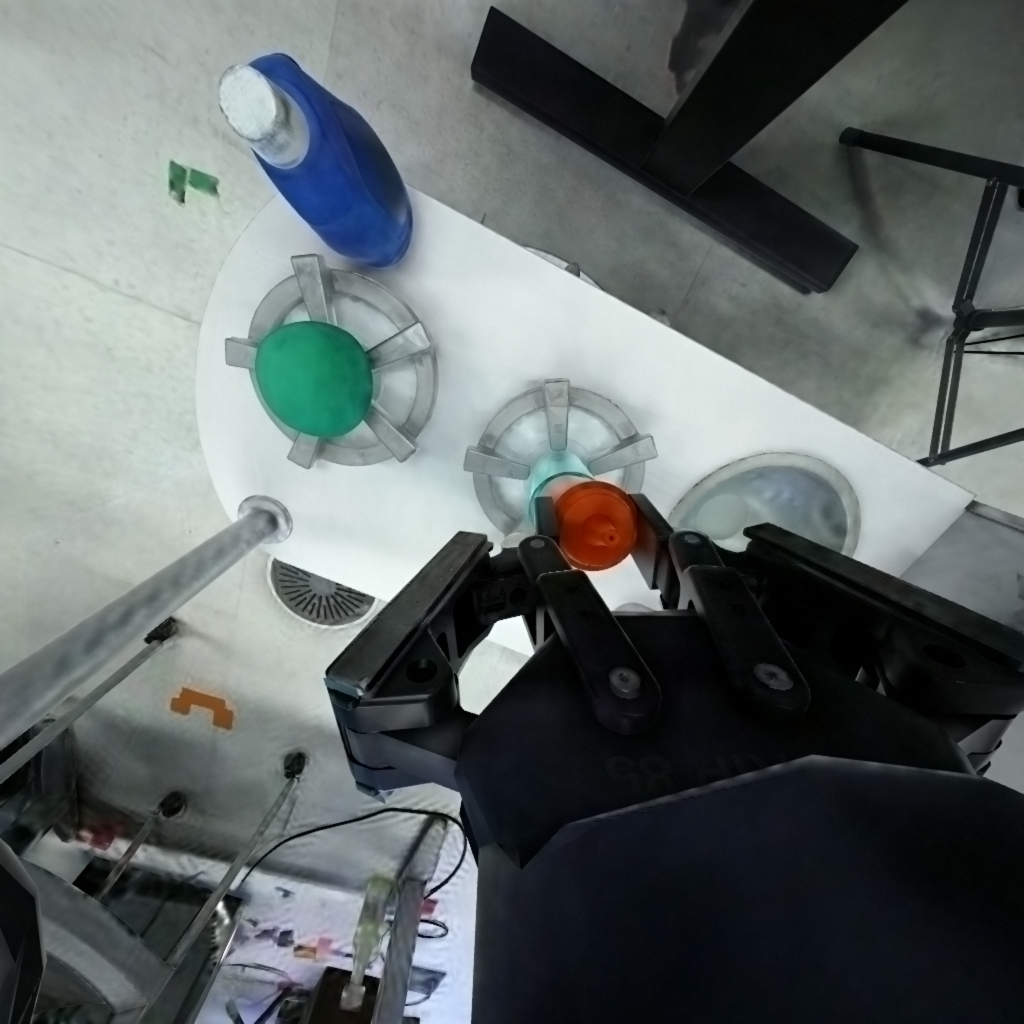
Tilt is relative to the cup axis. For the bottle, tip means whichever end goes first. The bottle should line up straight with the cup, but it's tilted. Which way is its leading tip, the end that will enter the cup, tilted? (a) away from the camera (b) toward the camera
a
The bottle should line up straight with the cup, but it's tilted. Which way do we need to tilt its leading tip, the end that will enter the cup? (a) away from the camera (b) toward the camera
b
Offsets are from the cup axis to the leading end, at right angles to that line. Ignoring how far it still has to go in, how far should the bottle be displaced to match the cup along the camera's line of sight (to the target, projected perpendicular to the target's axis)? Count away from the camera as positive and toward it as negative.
+5.6 mm
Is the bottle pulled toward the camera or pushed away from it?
pulled
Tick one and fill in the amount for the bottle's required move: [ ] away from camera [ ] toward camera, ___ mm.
Away from camera, 5.6 mm
